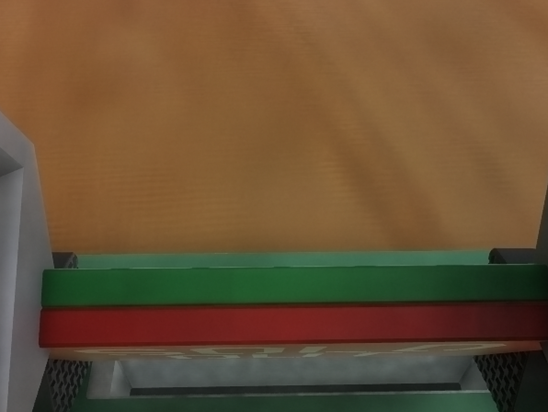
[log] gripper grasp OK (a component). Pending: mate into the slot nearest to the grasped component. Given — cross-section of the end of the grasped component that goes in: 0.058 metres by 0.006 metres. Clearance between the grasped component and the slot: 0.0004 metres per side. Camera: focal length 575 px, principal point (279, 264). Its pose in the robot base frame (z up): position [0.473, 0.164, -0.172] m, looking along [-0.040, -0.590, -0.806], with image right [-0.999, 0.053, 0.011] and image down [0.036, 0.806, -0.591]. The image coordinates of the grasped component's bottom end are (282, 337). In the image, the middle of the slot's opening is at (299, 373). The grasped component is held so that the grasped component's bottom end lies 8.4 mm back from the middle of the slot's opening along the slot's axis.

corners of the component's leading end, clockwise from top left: (85, 320), (474, 314), (478, 355), (83, 361)
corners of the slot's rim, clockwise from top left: (115, 356), (479, 351), (489, 390), (109, 396)
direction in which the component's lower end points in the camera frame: [-0.02, 0.19, 0.98]
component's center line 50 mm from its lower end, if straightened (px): (292, 23)
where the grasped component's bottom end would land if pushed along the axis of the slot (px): (281, 363)

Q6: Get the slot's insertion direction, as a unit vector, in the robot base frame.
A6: [0.00, 0.00, -1.00]

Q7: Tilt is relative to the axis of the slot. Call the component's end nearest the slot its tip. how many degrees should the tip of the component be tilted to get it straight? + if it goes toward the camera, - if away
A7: +25°

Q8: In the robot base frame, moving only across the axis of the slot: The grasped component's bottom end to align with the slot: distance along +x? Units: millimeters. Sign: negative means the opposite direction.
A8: -2.8

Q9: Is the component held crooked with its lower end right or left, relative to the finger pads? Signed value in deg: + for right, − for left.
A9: -1

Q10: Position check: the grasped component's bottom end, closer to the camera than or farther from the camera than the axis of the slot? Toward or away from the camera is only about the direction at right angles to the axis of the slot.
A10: farther

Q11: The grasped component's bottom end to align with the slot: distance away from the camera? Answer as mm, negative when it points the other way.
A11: -1.5
